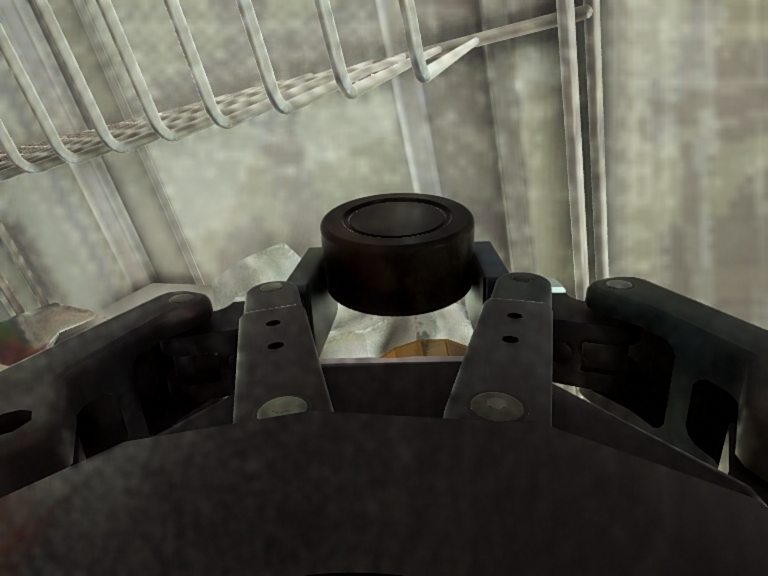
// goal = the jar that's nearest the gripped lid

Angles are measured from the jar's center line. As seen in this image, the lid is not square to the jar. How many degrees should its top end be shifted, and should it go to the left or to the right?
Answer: 10 degrees, to the left

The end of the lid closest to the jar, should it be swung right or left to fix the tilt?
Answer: It should be swung right.

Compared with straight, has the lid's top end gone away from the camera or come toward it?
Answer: Toward

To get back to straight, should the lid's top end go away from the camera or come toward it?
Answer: Away

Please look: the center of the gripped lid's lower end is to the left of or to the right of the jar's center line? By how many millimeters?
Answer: 0.1 mm left

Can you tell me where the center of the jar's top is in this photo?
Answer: (421, 370)

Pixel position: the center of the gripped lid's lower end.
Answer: (399, 277)

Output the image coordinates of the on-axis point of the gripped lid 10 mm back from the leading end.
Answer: (398, 247)

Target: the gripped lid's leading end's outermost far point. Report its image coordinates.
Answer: (393, 247)

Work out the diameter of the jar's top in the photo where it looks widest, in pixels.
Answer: 116

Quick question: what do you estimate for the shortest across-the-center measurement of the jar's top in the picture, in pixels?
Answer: 68

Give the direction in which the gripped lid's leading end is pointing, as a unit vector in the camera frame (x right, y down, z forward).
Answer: [0.04, 0.88, 0.48]

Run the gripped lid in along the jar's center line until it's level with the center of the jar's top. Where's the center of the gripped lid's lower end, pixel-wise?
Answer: (420, 370)

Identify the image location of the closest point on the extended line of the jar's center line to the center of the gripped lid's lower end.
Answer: (399, 277)
